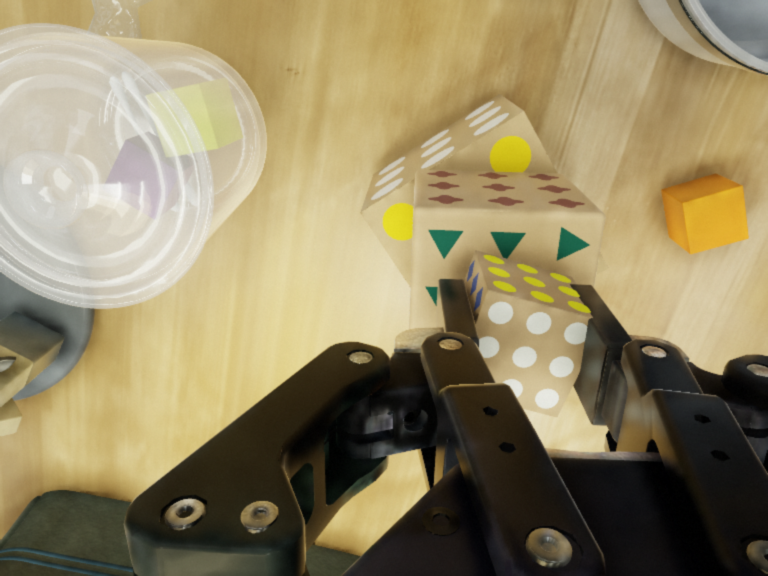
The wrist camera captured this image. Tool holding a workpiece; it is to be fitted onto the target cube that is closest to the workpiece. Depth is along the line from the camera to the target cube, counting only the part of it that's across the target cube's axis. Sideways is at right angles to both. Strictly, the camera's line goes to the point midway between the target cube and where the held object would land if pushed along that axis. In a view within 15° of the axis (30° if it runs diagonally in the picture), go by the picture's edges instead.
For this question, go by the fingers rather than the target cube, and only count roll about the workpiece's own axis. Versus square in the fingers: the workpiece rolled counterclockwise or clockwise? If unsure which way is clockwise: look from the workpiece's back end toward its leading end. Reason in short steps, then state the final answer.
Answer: Across its leading end, its midline runs from (458,294) to (553,320)
Square in the fingers, that would run from (455,306) to (556,309)
So it's rolled about 14° clockwise
Answer: Clockwise
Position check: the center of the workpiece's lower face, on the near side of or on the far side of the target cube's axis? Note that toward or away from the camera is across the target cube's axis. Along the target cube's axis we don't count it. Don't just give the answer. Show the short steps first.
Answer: Leading end at (505,307), target cube at (501,298)
Gap along the axis ≈ 1.9 mm
Pushed straight on, it lands at (505,305)
Its miss has a component of 7.5 px to the far side
Scale that way ≈ 3.05 px/mm
Offset = 7.5 / 3.05 = 2.5 mm
Answer: Far side
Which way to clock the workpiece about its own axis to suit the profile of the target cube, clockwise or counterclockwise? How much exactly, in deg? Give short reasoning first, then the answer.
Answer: Across its leading end, its midline runs from (458,294) to (553,320)
Matched to the target cube, that would run from (455,306) to (556,309)
So it's rolled about 14° clockwise
Answer: Counterclockwise, 14°
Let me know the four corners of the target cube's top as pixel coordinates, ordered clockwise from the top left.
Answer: (414,207), (607,213), (579,380), (408,372)
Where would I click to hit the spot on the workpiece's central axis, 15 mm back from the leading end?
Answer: (514,330)
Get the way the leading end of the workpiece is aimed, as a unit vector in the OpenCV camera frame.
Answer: [0.04, -0.38, 0.92]
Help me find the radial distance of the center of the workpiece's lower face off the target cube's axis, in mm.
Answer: 2.5 mm
